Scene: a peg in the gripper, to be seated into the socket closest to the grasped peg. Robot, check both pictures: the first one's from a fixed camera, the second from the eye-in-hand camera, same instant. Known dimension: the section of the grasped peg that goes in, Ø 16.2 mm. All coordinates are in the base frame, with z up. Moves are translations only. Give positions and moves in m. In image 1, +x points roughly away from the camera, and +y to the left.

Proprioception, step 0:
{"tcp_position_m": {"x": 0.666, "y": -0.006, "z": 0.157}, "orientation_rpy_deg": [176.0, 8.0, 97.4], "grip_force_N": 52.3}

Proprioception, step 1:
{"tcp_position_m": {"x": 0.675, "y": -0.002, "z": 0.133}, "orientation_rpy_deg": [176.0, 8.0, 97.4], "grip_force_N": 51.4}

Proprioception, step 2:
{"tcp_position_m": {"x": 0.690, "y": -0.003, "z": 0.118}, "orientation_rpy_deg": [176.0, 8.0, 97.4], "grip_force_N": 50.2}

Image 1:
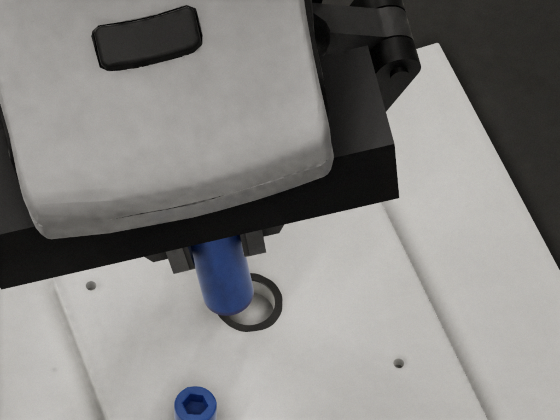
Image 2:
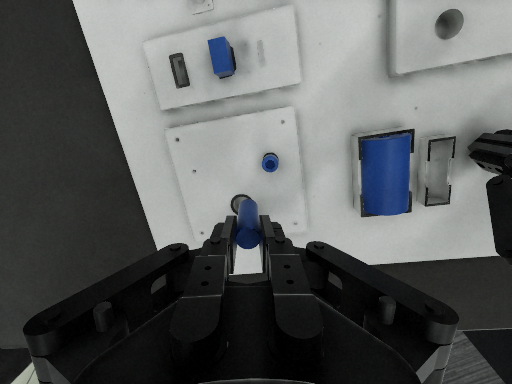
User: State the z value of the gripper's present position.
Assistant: 0.118 m
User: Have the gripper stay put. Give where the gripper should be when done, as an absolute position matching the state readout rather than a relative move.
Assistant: {"x": 0.690, "y": -0.003, "z": 0.118}
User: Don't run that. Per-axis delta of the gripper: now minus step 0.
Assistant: {"x": 0.024, "y": 0.003, "z": -0.039}
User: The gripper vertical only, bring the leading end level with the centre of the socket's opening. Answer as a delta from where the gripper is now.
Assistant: {"x": 0.000, "y": 0.000, "z": -0.015}
